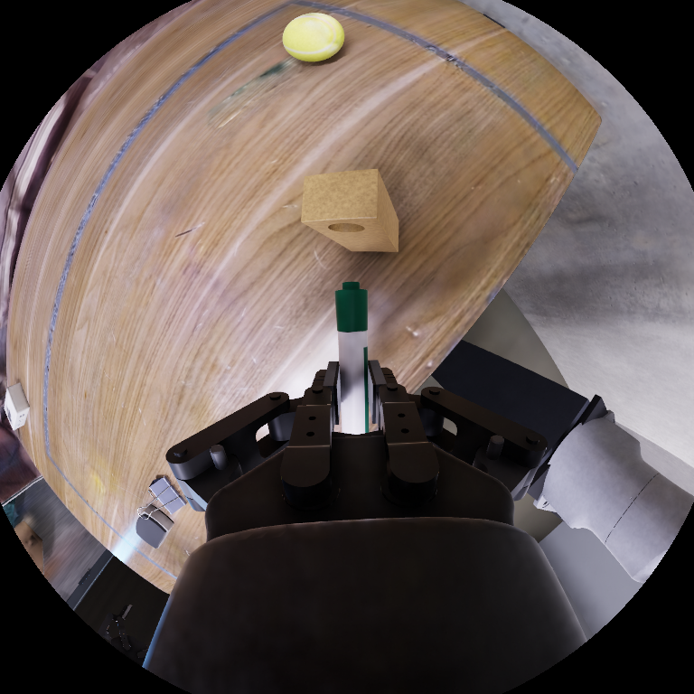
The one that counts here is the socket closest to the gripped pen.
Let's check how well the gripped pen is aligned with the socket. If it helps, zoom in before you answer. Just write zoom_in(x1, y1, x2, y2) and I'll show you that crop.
zoom_in(220, 170, 470, 420)
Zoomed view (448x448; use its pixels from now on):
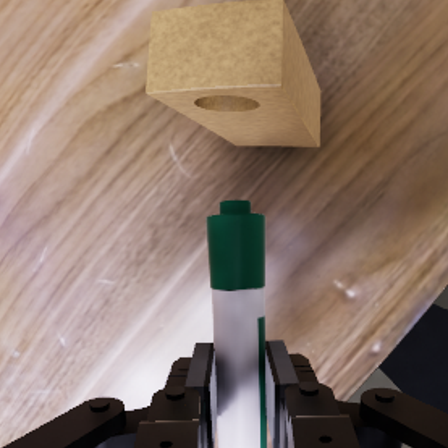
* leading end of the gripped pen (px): [234, 201]
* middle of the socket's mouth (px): [227, 104]
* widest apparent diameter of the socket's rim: 66 px
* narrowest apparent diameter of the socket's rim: 16 px
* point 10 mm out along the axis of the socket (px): [225, 134]
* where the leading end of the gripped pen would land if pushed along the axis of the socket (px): [238, 104]
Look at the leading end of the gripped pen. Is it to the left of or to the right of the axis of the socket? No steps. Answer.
right
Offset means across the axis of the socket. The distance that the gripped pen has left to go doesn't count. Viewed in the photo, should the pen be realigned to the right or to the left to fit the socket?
Left
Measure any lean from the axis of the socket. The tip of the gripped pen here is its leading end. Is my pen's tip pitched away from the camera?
Yes.
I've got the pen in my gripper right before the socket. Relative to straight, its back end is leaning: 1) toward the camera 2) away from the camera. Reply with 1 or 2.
1
